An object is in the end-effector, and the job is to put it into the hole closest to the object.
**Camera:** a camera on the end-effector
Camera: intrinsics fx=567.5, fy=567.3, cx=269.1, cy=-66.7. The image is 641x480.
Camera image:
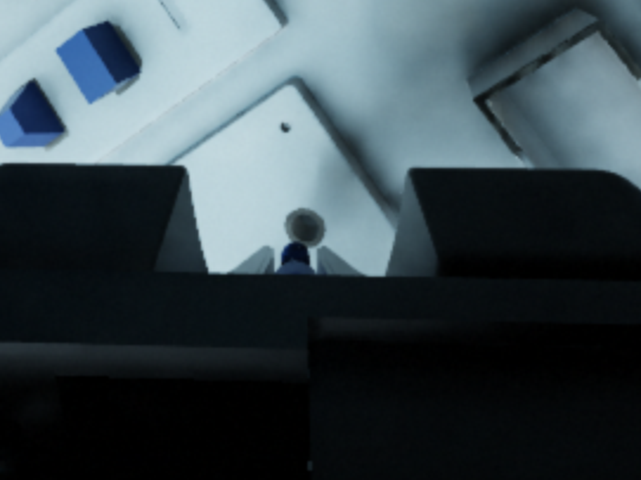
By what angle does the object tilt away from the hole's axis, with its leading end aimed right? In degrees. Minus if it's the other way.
-7
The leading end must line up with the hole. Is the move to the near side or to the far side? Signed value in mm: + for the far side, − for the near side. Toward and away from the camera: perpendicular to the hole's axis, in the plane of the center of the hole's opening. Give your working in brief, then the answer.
Leading end at (295, 256), hole at (304, 228)
Gap along the axis ≈ 15.1 mm
Pushed straight in, it lands at (305, 229)
Its miss has a component of 0.8 px to the far side
Scale that way ≈ 3.02 px/mm
Offset = 0.8 / 3.02 = 0.3 mm
Final answer: -0.3
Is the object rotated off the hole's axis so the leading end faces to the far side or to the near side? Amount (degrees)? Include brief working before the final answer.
Leading end at (295, 256)
10 mm back along its center line: (295, 270)
If it were straight, that would be at (287, 277)
The difference has a component of 8.5 px to the near side
At about 3.46 px/mm, that's 8.5 / 3.46 = 2.5 mm
Its back end leans asin(2.5 / 10) = 14° that way, so its leading end points to the far side
Final answer: far side, 14°
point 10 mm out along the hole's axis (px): (298, 245)
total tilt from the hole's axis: 16°
